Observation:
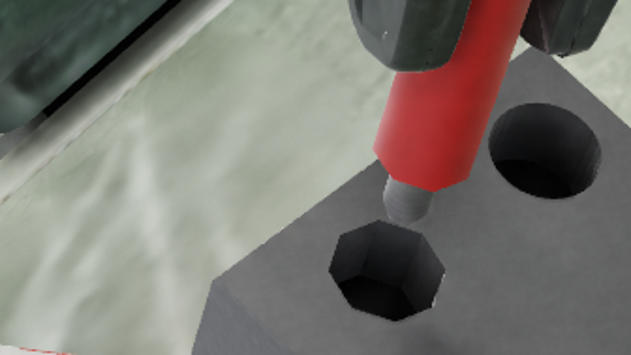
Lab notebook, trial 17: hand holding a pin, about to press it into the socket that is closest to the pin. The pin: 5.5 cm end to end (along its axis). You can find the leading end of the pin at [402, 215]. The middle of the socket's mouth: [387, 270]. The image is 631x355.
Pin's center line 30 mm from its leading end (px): [453, 61]
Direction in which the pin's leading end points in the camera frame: [-0.13, 0.59, 0.80]
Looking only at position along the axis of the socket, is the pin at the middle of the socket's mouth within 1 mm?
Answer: No
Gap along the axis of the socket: 10.4 mm
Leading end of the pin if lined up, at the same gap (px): [403, 225]
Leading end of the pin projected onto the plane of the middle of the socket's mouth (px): [385, 260]
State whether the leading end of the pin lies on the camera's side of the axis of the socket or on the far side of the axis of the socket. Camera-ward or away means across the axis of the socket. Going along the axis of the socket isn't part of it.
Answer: Far side
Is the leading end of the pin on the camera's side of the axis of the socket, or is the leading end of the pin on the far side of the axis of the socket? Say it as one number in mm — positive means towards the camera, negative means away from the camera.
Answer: -1.4
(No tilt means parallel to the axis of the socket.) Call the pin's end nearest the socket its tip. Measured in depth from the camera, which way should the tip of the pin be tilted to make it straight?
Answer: Away from the camera
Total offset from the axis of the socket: 1.5 mm
